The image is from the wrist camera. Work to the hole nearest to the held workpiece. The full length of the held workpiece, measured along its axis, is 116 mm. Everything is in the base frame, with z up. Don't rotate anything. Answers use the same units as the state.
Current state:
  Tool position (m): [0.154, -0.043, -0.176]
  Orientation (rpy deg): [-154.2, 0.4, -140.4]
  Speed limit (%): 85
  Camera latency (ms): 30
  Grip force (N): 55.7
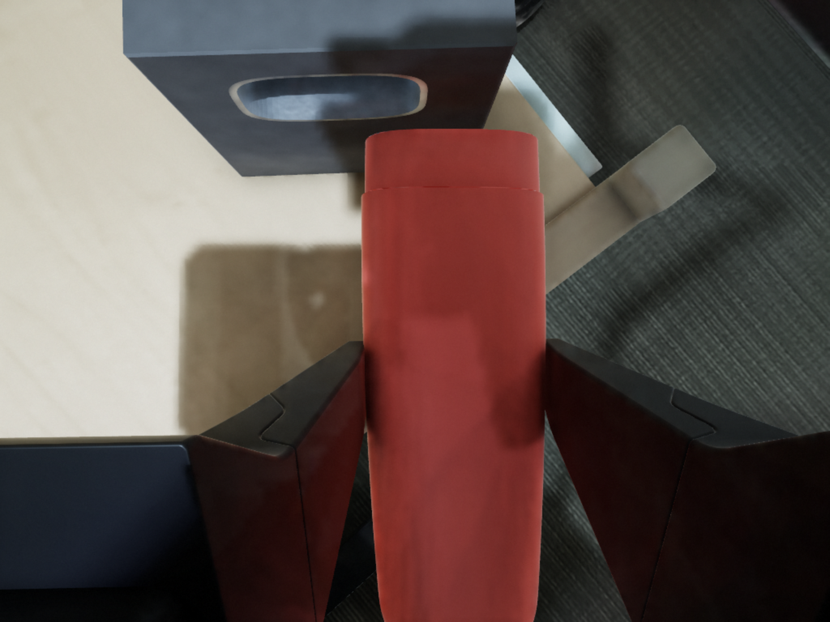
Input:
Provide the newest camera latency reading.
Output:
30 ms
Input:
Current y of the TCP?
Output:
-0.043
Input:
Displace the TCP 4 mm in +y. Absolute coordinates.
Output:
[0.154, -0.039, -0.176]
